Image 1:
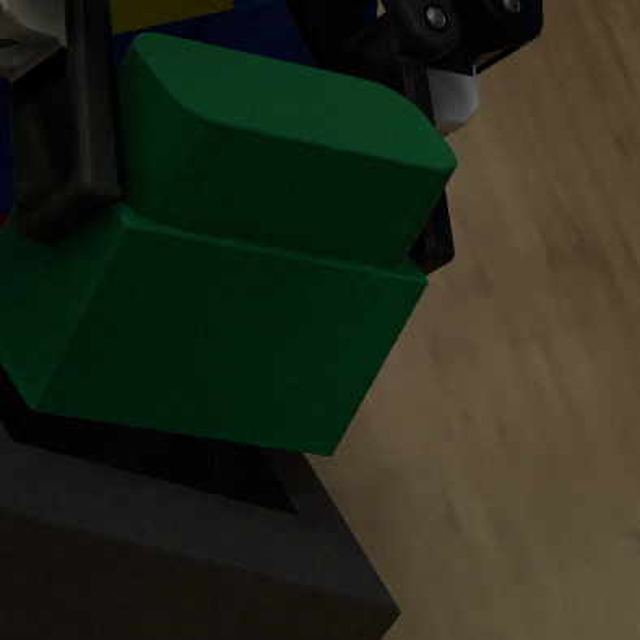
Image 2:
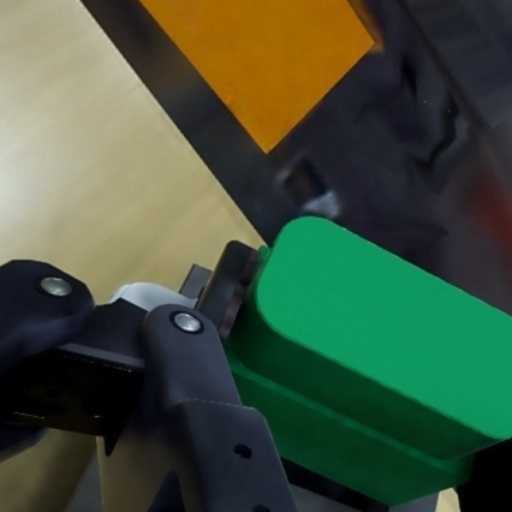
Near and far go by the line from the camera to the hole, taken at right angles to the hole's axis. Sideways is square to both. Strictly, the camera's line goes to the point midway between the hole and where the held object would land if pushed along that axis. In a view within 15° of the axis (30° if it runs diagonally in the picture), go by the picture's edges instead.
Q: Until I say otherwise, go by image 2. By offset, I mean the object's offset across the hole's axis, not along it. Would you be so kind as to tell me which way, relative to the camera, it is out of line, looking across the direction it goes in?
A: Away from the camera
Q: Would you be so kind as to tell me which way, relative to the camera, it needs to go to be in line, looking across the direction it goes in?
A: Toward the camera
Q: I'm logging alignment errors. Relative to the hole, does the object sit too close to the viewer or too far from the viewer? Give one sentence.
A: It sits too far from the viewer.
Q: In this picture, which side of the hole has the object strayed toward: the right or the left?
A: It has strayed toward the right.
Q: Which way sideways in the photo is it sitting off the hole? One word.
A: right
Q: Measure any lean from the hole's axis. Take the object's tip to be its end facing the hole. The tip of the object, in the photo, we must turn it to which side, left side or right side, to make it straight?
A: right
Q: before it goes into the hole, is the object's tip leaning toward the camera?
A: no
